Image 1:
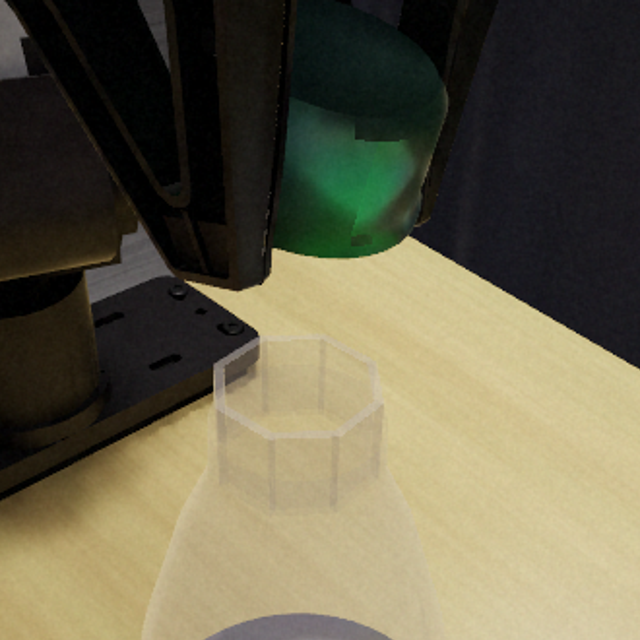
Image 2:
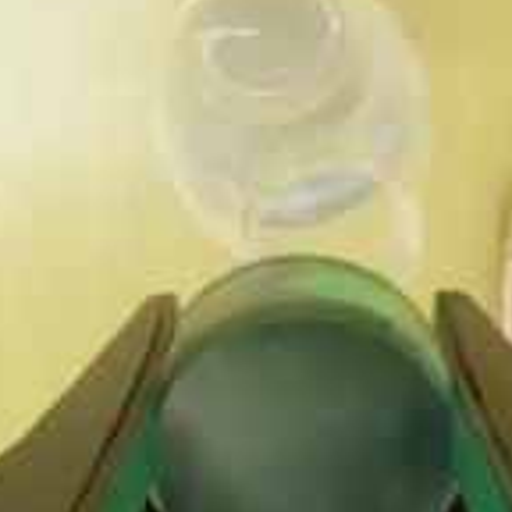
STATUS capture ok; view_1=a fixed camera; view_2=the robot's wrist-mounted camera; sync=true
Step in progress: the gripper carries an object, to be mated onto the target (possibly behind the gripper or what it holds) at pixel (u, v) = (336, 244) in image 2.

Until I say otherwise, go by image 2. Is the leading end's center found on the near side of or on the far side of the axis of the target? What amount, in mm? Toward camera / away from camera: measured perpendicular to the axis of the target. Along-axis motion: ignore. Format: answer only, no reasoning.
5 mm to the far side
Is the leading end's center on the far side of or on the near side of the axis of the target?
Far side
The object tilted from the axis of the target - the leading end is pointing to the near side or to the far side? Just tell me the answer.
Far side
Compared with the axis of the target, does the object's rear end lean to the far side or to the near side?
Near side
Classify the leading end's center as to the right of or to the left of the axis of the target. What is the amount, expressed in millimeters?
8 mm left
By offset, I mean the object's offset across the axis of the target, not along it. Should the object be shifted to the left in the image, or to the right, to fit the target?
It should be shifted to the right.
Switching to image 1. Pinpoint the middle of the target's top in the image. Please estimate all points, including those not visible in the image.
(299, 383)
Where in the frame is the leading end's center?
(301, 180)
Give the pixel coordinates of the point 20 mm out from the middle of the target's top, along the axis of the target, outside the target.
(300, 263)
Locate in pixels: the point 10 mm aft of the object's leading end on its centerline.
(317, 114)
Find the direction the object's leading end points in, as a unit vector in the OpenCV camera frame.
[-0.33, 0.64, 0.69]
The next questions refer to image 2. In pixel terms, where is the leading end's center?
(301, 393)
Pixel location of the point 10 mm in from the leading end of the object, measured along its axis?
(302, 426)
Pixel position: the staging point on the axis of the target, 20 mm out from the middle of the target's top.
(358, 307)
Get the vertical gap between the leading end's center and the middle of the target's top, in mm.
26
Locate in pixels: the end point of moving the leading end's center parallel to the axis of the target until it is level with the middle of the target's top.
(284, 294)
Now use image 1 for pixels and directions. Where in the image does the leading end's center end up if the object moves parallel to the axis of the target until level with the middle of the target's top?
(300, 340)
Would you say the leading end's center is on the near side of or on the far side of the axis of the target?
Far side
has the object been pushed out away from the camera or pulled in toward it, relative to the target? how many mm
pushed out away from the camera, 10 mm
